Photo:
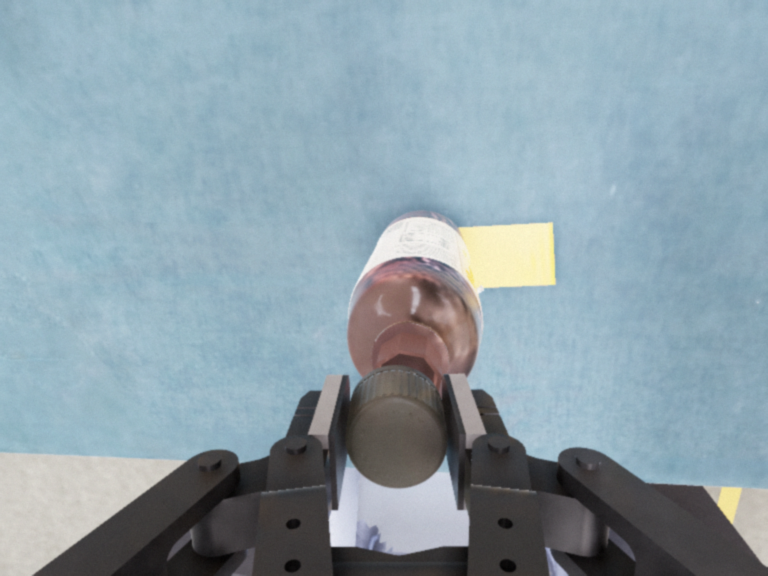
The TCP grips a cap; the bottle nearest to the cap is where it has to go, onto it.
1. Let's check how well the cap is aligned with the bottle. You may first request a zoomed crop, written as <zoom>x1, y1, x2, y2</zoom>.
<zoom>290, 340, 470, 520</zoom>
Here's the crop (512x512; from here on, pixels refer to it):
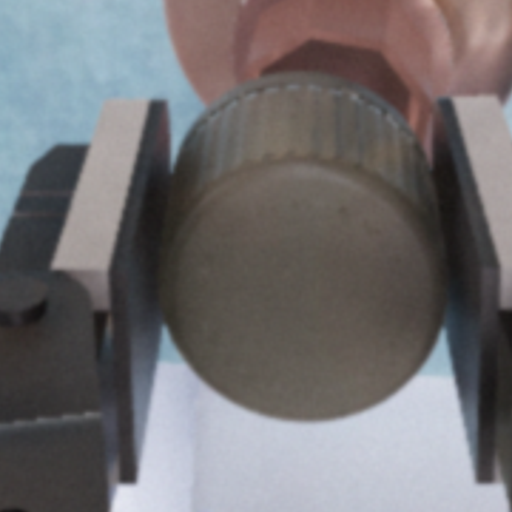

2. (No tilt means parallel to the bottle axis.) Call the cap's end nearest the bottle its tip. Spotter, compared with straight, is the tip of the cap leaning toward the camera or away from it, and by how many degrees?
Away from the camera, 2°

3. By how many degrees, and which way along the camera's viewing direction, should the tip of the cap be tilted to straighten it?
2° toward the camera

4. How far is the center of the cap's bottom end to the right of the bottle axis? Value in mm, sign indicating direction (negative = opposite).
-2.3

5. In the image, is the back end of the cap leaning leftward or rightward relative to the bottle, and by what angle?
Rightward, 4°

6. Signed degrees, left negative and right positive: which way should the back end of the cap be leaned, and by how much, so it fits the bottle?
-4°
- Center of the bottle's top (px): (331, 119)
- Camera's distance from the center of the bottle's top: 17.9 cm
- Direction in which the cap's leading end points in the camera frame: [0.02, -0.26, 0.96]
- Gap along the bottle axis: 19.7 mm
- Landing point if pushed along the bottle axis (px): (313, 115)
